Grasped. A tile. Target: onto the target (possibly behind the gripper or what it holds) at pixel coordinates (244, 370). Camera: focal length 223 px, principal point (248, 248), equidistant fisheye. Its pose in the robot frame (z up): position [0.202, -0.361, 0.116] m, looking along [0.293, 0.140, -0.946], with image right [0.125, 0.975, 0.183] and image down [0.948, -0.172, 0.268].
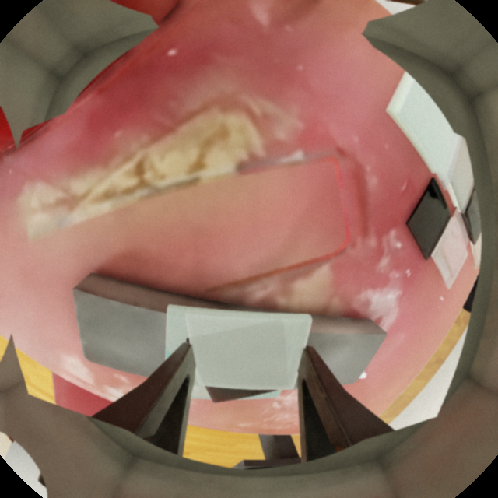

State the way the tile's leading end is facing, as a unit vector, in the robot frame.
[-0.06, 0.22, -0.97]
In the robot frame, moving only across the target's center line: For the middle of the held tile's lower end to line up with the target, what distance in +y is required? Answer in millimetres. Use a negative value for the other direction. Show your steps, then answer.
Move right ≈ -3.3 mm, along [-0.03, 1.00, 0.00]
Move away from the camera ≈ 18.9 mm, along [1.00, 0.03, 0.00]
y: -3.3 × 1.0 + 18.9 × 0.03 = -2.7 mm
=> -2.7
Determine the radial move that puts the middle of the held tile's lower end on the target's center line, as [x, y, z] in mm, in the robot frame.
[19.0, -2.7, 0.0]
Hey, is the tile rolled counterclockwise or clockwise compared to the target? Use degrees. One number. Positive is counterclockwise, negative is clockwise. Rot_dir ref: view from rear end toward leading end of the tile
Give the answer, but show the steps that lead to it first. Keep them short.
Across its leading end, its midline runs from (193, 351) to (301, 355)
Matched to the target, that would run from (195, 357) to (302, 349)
So it's rolled about 10° clockwise
=> -10
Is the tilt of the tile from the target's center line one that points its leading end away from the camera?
No
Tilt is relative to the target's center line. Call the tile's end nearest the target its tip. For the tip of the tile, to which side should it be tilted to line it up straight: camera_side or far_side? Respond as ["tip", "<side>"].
["tip", "far_side"]
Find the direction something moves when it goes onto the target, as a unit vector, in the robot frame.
[0.00, 0.00, -1.00]
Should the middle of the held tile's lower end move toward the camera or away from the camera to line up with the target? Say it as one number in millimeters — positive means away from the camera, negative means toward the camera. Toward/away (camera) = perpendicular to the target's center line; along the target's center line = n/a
18.9
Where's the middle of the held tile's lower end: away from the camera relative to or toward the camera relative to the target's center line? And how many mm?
Toward, 18.9 mm
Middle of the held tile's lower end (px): (247, 355)
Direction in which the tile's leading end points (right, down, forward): [0.03, -0.36, 0.93]
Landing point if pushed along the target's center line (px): (244, 344)
